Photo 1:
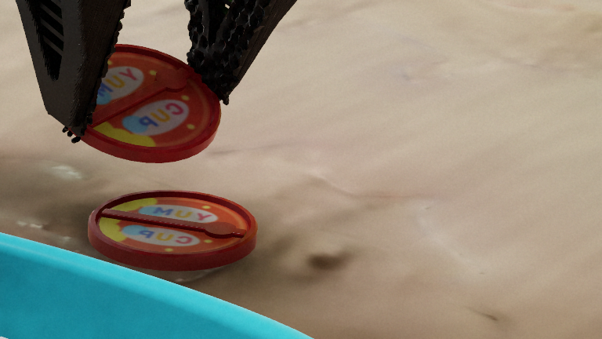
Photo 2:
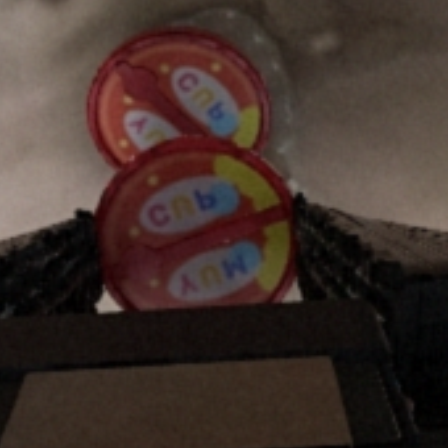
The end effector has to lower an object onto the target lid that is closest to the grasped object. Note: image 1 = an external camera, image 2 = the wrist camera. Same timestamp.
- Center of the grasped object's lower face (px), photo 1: (135, 106)
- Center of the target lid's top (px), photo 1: (173, 220)
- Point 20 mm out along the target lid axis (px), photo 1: (175, 157)
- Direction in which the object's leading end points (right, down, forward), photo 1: [-0.26, 0.75, 0.61]
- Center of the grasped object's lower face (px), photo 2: (198, 237)
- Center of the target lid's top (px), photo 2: (179, 121)
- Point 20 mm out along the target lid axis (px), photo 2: (175, 160)
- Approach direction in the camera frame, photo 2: [-0.01, -0.55, 0.83]
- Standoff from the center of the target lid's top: 32 mm
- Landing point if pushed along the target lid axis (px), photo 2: (200, 167)
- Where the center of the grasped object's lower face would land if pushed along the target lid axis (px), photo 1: (132, 206)
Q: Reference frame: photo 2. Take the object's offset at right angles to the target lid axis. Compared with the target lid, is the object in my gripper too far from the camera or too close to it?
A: It's too far from the camera.
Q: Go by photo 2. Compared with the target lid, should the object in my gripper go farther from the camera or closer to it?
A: It should go closer to the camera.
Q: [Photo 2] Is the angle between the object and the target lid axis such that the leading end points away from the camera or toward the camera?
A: Away
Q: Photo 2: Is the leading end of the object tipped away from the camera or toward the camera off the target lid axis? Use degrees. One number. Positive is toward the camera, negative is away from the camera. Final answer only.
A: -21
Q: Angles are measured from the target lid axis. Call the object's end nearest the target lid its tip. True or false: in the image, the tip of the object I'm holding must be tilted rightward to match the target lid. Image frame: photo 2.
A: False
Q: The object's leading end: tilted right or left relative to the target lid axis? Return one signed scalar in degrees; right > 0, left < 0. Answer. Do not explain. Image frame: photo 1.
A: -11
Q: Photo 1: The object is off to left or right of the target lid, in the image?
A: Left
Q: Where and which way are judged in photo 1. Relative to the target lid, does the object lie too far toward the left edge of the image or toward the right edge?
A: It lies too far toward the left edge.
